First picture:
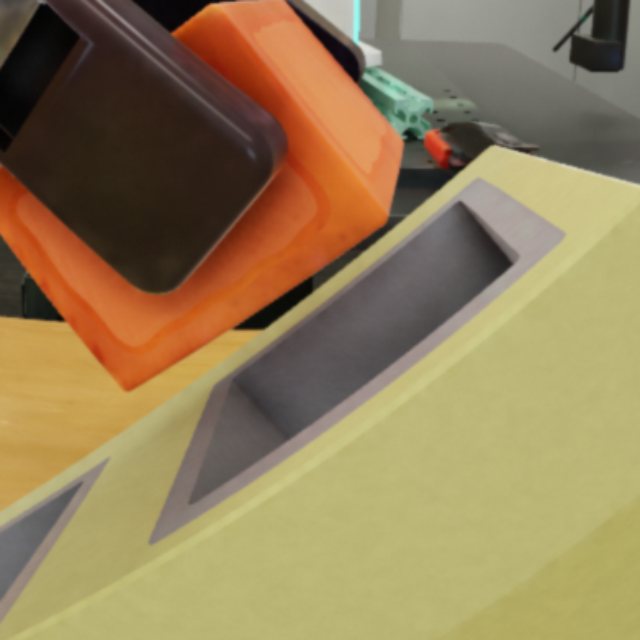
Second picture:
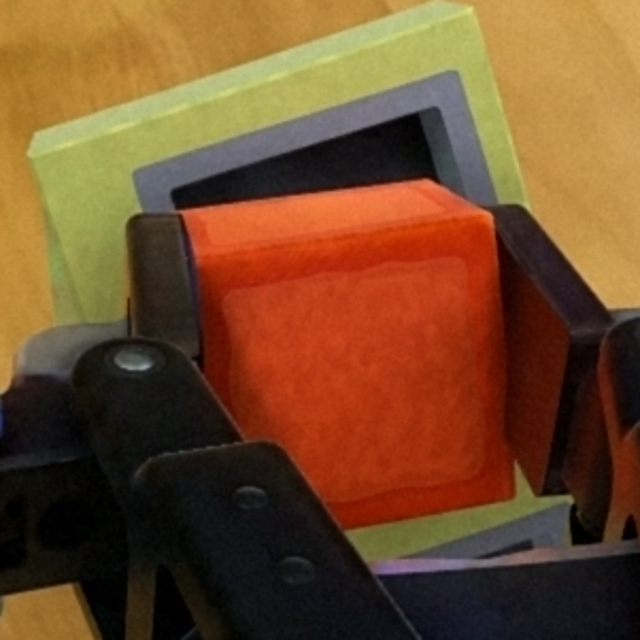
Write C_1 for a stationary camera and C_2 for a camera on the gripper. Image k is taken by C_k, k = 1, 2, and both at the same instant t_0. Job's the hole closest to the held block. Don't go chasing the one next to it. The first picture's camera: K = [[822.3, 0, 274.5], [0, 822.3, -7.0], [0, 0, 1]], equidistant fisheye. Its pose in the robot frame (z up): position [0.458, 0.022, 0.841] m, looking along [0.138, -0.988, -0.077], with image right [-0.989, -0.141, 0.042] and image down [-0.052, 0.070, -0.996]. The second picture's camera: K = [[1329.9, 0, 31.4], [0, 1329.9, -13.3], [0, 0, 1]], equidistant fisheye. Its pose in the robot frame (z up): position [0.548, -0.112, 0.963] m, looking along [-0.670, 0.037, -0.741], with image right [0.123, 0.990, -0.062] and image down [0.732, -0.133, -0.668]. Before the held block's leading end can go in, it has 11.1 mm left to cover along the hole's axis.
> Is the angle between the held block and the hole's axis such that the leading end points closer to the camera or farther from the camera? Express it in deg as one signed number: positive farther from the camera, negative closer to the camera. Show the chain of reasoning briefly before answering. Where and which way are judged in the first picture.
If it were straight, the held block would be seen about 83° from end-on
It's seen about 81° from end-on
Its tail end leans 83 - 81 = 2° closer to the camera, so its leading end points farther from the camera
=> 2
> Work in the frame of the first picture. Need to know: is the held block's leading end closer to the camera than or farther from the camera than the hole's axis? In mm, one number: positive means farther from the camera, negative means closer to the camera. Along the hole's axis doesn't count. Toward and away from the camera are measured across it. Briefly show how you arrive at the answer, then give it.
The first picture: leading end at (281, 260), hole at (348, 333)
The second picture: leading end at (313, 326), hole at (345, 279)
Let g be the gap along the axis, d the offset away from the first picture's camera, and s the offset to the right in the first picture
s ≈ -0.4 mm
In the first picture it looks 12.5 mm out along the axis: 0.97 g + 0.24 d = 12.5
In the second picture it looks -7.2 mm across the axis (right is positive): -0.99 d + 0.13 s = -7.2
Solving: g = 11.1 mm, d = 7.2 mm
=> 7.2
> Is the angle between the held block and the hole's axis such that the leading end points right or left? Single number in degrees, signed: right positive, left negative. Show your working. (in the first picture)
Leading end at (281, 260)
10 mm back along its center line: (232, 198)
If it were straight, that would be at (230, 199)
The difference has a component of 1.6 px right
At about 7.96 px/mm, that's 1.6 / 7.96 = 0.2 mm
Its tail end leans asin(0.2 / 10) = 1° that way, so its leading end points left
=> -1
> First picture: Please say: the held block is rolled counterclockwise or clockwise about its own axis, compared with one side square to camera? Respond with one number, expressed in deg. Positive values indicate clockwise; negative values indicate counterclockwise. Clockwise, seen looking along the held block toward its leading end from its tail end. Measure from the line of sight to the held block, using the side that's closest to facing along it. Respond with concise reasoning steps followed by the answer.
Across its leading end, its midline runs from (172, 333) to (402, 173)
Square to the camera, that would run from (163, 350) to (396, 167)
So it's rolled about 20° clockwise
=> 20
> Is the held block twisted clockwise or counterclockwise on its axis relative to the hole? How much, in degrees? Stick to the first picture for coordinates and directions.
clockwise, 11°
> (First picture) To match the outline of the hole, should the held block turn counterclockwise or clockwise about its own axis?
counterclockwise
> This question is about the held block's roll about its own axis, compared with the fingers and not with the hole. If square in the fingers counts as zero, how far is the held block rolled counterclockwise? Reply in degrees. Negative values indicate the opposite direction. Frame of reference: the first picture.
8
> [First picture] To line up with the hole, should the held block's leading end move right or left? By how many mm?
right, 0.4 mm
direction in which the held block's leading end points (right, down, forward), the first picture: [0.62, 0.78, -0.10]
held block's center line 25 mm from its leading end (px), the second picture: (351, 377)
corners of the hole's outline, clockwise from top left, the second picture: (166, 190), (439, 98), (510, 360), (249, 450)
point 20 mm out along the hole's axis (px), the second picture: (371, 317)
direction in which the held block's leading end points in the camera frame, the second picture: [0.03, 0.00, 1.00]
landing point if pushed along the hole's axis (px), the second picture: (302, 305)
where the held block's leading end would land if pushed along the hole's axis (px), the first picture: (337, 325)
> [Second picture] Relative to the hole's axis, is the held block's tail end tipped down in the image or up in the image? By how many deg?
up, 2°
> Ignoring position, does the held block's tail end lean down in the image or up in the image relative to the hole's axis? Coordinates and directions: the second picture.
up
